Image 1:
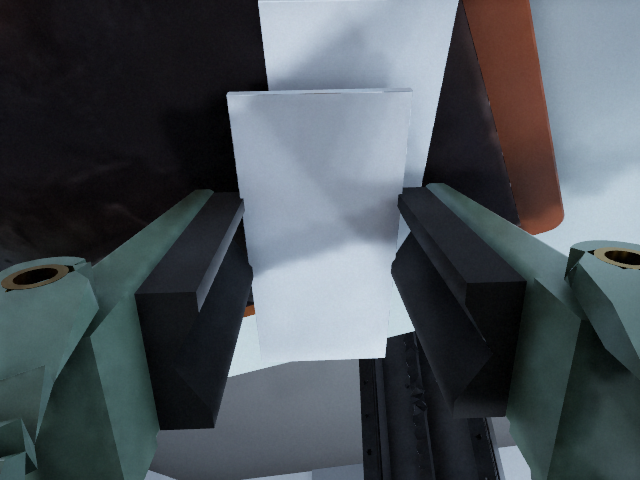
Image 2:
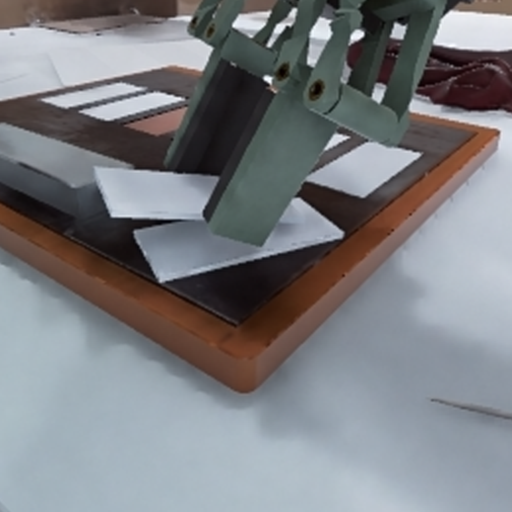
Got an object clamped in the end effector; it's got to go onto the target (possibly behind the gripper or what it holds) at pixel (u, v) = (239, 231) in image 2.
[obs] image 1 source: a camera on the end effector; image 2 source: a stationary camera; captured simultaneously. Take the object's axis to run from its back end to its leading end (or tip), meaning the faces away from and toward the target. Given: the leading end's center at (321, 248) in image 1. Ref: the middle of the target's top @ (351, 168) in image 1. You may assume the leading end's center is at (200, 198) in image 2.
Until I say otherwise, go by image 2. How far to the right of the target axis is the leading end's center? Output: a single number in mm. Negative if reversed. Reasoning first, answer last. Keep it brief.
Leading end at (200, 198), target at (239, 231)
Gap along the axis ≈ 13.9 mm
Pushed straight on, it lands at (201, 230)
Its miss has a component of 37.5 px left
Scale that way ≈ 2.55 px/mm
Offset = 37.5 / 2.55 = 14.7 mm
Answer: -14.7

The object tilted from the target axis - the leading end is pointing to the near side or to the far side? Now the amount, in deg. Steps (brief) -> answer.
If it were straight, the object would be seen about 64° from end-on
It's seen about 67° from end-on
Its back end leans 67 - 64 = 3° to the far side, so its leading end points to the near side
Answer: 3 degrees to the near side

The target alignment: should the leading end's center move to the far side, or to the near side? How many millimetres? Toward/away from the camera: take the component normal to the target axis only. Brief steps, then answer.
Image 2: leading end at (200, 198), target at (239, 231)
Image 1: leading end at (321, 248), target at (351, 168)
Let g be the gap along the axis, d the offset away from image 2's camera, and s the offset to the right in image 2
s ≈ -14.7 mm
In image 2 it looks 12.6 mm out along the axis: 0.87 g + 0.49 d + 0.02 s = 12.6
In image 1 it looks -7.8 mm across the axis (right is positive): -0.9 d + 0.44 s = -7.8
Solving: g = 14.0 mm, d = 1.5 mm
Answer: 1.5 mm to the near side

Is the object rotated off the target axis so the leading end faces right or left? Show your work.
Leading end at (200, 198)
10 mm back along its center line: (206, 174)
If it were straight, that would be at (200, 174)
The difference has a component of 6.6 px right
At about 2.68 px/mm, that's 6.6 / 2.68 = 2.5 mm
Its back end leans asin(2.5 / 10) = 14° that way, so its leading end points left
Answer: left
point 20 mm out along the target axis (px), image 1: (353, 230)
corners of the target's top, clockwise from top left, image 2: (132, 230), (299, 196), (345, 232), (158, 277)
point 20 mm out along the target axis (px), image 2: (239, 184)
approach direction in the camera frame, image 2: [-0.02, 0.91, 0.42]
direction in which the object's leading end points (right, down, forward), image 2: [-0.26, 0.90, 0.36]
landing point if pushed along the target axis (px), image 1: (322, 207)
